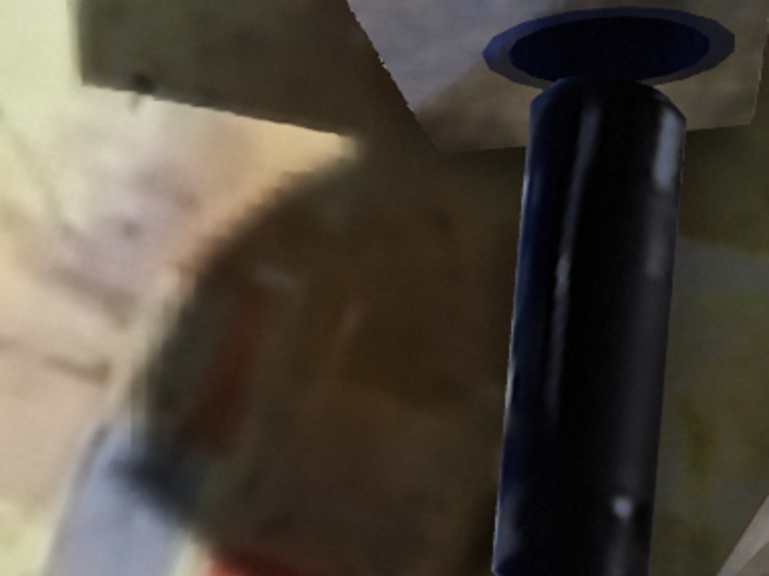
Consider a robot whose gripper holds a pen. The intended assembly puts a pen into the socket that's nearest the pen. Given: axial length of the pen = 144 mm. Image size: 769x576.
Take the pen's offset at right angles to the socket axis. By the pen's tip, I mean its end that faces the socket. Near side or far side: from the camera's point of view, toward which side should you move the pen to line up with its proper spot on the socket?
Near side
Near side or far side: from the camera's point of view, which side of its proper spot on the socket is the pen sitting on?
Far side
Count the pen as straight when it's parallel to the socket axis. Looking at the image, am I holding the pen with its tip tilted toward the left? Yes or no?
No
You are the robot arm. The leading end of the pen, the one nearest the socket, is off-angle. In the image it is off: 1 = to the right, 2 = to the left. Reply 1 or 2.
1
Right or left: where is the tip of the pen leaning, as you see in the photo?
right
